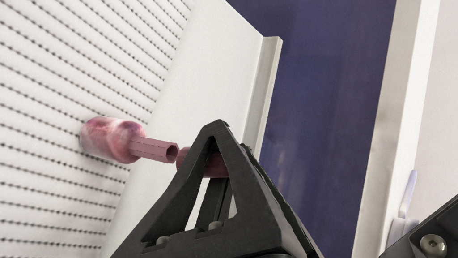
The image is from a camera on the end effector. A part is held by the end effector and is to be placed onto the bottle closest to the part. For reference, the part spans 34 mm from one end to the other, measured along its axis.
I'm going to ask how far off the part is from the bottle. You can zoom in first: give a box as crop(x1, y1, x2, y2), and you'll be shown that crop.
crop(140, 100, 260, 220)
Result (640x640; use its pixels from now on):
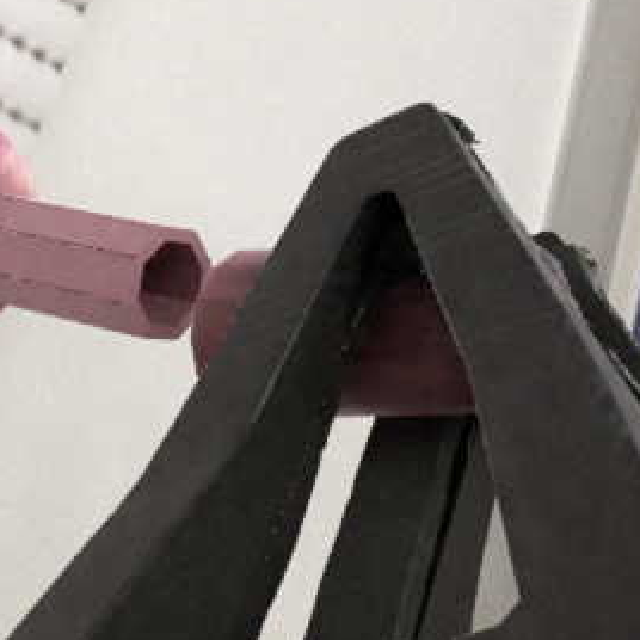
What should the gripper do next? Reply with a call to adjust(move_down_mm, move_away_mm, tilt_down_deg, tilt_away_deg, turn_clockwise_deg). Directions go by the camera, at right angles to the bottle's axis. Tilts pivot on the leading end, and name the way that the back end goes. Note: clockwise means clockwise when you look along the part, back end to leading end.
adjust(-3.3, 3.2, 11, 1, 0)
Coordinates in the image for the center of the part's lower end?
(241, 333)
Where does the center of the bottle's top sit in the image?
(170, 283)
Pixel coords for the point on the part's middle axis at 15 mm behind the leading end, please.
(366, 330)
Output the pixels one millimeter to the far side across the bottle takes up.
6.7
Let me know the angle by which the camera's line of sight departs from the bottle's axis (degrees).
47.3°
